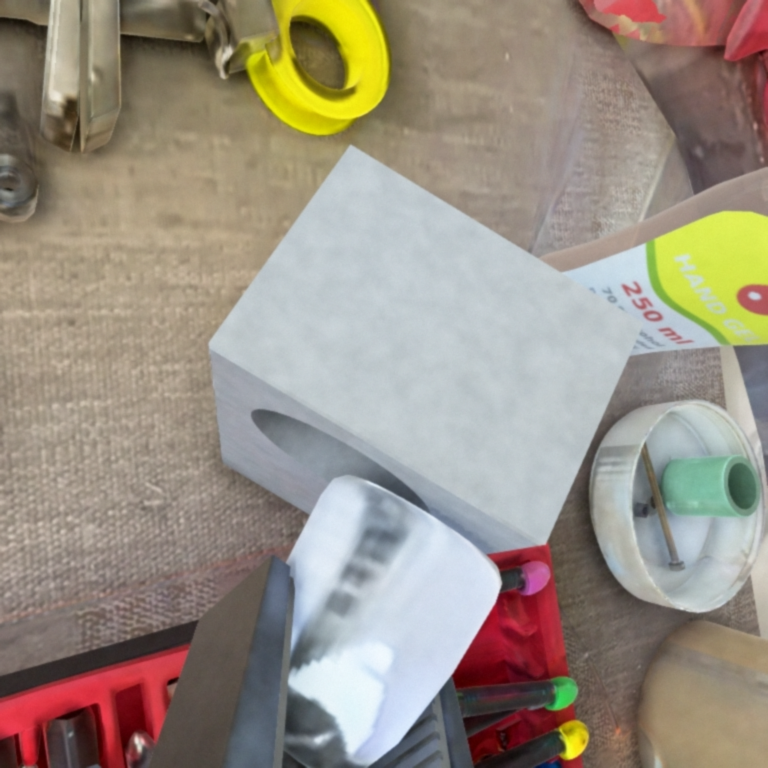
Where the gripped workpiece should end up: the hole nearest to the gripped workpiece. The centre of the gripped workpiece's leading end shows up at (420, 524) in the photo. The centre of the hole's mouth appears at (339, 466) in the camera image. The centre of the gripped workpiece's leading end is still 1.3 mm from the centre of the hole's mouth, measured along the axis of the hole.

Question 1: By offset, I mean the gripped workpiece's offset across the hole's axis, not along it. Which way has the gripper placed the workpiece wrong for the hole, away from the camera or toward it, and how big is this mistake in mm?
Away from the camera, 4.1 mm.
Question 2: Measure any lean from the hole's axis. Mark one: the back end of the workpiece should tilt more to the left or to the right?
right
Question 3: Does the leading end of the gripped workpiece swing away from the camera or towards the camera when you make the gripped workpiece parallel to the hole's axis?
away
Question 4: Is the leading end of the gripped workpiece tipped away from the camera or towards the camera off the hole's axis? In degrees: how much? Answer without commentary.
4° towards
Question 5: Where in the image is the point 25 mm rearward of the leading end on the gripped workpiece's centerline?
(359, 626)
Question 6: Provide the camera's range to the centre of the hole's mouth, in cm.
15.3 cm
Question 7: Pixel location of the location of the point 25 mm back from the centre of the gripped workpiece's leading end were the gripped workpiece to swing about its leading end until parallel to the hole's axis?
(365, 629)
